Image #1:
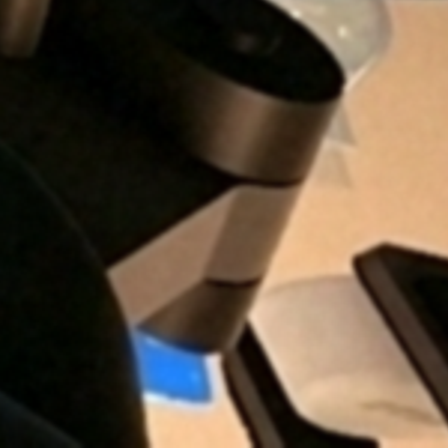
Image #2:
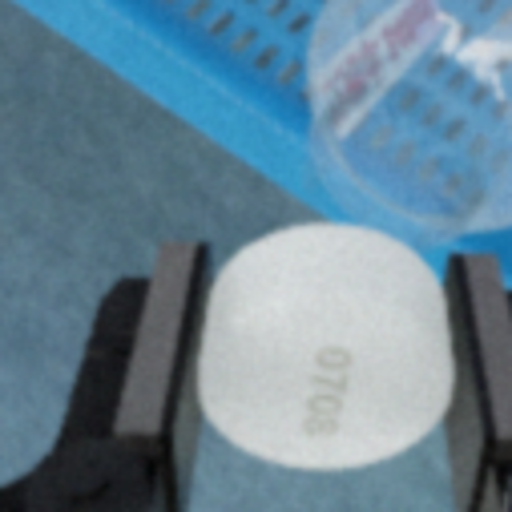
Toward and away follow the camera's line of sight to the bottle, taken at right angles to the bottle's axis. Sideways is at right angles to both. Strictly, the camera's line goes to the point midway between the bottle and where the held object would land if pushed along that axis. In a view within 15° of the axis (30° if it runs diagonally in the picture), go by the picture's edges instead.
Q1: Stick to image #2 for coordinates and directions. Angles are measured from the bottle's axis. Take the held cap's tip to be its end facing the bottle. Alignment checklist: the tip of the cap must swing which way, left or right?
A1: right
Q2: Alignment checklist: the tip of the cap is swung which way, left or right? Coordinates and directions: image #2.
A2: left
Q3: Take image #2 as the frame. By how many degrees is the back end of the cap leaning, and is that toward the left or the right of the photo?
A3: 22°, toward the right.
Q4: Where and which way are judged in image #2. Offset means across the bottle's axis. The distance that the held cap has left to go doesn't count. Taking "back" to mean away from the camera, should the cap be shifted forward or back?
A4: forward
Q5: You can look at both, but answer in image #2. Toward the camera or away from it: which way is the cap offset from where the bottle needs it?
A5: Away
